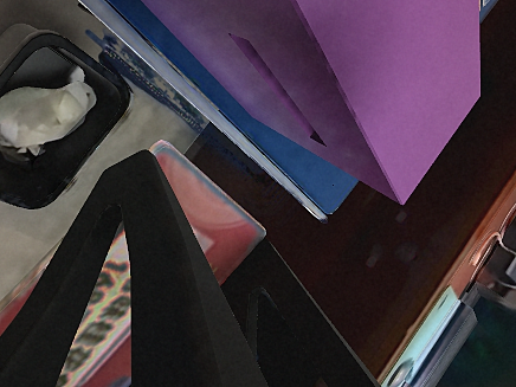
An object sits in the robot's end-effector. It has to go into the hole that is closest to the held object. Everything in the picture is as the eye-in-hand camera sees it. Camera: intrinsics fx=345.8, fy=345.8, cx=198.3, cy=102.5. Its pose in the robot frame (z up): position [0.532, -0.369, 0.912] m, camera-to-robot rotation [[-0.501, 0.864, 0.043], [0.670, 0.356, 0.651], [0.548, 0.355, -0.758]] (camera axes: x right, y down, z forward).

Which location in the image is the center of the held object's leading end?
(223, 191)

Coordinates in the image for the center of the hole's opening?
(285, 99)

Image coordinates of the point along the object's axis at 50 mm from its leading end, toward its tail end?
(104, 318)

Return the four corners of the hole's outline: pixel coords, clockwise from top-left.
(227, 32), (248, 39), (327, 147), (309, 137)

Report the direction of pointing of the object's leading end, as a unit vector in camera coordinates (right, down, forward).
[0.70, -0.71, 0.08]

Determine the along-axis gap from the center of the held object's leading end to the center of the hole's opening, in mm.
34.6 mm

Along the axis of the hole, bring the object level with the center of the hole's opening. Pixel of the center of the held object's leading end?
(291, 101)

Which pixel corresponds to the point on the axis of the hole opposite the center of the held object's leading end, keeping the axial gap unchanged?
(219, 187)

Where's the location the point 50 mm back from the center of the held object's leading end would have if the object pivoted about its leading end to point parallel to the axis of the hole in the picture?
(118, 330)

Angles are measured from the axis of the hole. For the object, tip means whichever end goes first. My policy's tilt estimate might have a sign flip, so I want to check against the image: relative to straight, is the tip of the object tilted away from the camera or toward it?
The tip is tilted away from the camera.

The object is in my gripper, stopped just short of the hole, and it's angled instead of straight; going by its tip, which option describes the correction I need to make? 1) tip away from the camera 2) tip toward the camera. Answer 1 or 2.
2

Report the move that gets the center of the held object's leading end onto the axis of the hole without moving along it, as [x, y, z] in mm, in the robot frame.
[0.2, 1.0, -3.1]

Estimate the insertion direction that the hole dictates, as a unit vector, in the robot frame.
[-0.98, 0.18, 0.00]

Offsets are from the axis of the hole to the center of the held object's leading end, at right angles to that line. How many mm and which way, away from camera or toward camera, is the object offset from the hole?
2.6 mm toward the camera.

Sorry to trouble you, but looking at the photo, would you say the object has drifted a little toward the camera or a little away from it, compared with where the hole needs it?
toward

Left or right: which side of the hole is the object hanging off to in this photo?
right

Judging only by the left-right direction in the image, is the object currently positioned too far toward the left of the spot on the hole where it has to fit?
No

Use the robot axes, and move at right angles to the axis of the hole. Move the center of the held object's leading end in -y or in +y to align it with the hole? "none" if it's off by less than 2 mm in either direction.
none

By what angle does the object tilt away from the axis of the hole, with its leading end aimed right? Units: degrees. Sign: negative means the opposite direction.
6

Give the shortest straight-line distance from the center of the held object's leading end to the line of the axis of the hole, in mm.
3.2 mm
